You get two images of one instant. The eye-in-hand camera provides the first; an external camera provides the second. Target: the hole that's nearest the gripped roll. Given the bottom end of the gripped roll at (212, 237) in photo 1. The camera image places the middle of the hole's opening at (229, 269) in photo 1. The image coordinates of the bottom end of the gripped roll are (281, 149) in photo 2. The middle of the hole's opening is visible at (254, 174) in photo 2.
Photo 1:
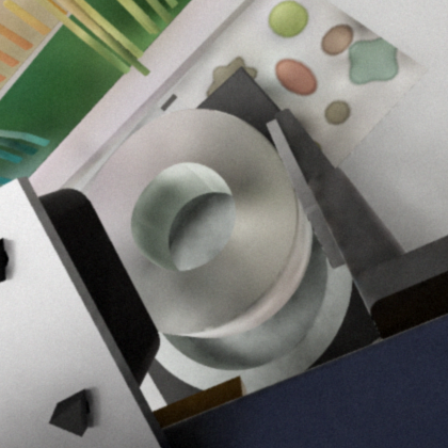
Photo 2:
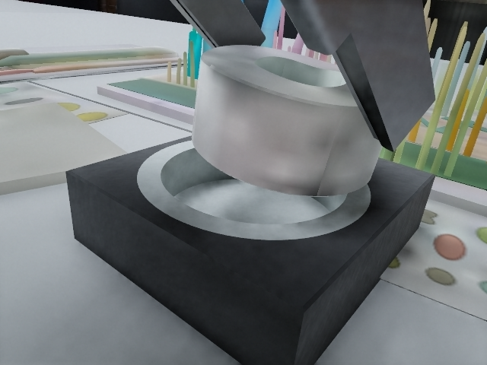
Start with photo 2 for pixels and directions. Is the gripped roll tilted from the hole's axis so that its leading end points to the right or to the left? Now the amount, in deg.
Left, 6°
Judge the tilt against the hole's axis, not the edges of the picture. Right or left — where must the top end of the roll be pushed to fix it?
It must be pushed to the left.
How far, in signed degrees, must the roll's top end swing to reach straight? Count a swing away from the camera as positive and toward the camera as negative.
+3°
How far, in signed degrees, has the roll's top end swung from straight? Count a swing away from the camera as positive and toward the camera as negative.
-3°
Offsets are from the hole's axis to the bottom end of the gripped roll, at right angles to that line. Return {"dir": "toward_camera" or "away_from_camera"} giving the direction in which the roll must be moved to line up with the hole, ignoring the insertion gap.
{"dir": "toward_camera"}
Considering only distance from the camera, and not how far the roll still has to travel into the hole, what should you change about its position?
Move it closer to the camera
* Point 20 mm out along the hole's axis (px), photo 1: (206, 264)
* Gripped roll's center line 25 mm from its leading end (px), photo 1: (186, 219)
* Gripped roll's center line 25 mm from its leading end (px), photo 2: (297, 82)
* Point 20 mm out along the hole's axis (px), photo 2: (259, 121)
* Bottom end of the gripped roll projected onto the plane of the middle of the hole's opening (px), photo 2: (278, 171)
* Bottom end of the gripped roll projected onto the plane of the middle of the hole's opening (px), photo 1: (222, 240)
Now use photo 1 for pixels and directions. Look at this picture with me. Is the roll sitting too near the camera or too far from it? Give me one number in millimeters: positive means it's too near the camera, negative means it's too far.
-5.5 mm
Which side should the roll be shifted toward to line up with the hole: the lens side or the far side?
the lens side
